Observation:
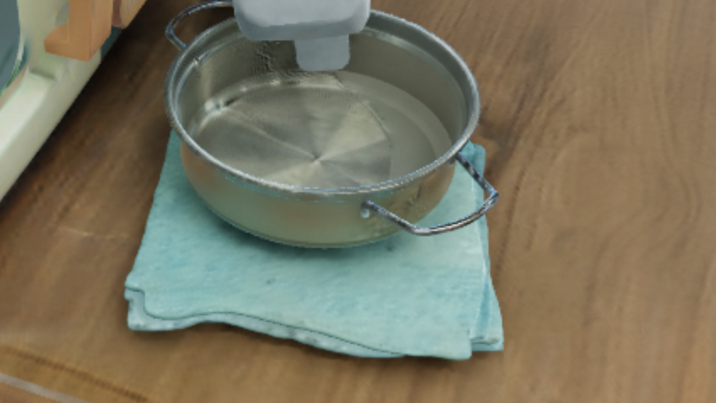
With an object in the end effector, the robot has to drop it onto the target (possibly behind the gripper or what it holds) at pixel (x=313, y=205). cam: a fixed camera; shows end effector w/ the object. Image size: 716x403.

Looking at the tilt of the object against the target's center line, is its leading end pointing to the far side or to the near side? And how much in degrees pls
0°

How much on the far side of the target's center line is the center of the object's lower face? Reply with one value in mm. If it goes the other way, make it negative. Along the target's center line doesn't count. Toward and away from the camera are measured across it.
16.3

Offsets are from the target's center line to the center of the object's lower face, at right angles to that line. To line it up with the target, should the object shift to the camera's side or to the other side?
the camera's side

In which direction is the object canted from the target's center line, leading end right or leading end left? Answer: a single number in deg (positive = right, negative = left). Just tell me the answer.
1
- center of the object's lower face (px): (315,160)
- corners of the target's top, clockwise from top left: (179,87), (481,117), (485,358), (118,308)
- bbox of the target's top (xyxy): [118, 87, 485, 358]
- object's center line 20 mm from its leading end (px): (318,113)
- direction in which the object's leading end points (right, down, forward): [0.07, 0.78, 0.62]
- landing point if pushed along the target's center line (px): (314,172)
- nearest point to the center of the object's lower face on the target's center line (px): (314,193)
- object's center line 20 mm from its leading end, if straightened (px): (319,114)
